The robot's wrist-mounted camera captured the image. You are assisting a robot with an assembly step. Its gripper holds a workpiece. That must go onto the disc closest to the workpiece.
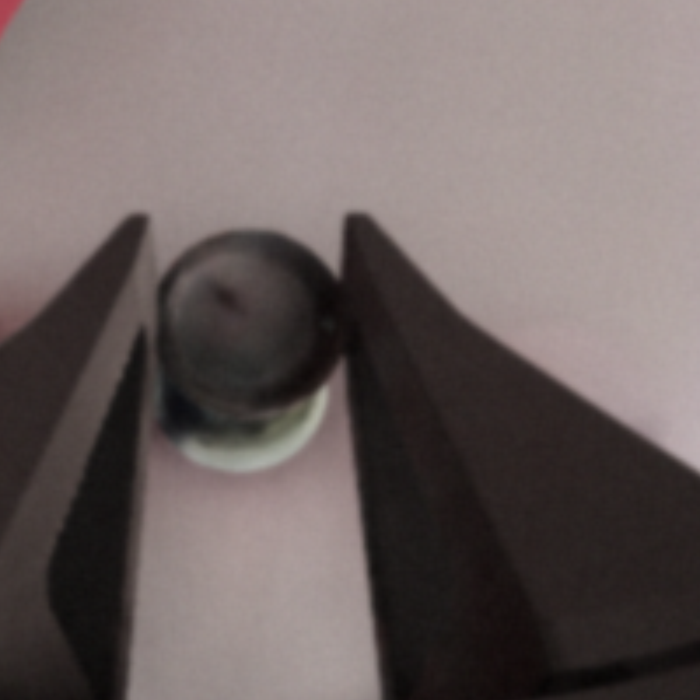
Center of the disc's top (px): (238, 383)
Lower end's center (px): (249, 324)
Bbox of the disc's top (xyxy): [150, 303, 326, 467]
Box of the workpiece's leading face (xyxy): [152, 234, 346, 418]
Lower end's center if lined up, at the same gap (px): (249, 327)
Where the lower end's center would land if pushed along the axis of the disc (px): (238, 380)
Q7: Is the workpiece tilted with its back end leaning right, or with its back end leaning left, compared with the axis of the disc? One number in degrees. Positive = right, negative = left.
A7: -3
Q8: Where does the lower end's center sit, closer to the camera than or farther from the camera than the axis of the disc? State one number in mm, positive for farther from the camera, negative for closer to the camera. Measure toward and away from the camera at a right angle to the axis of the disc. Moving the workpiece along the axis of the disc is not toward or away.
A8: +0.4
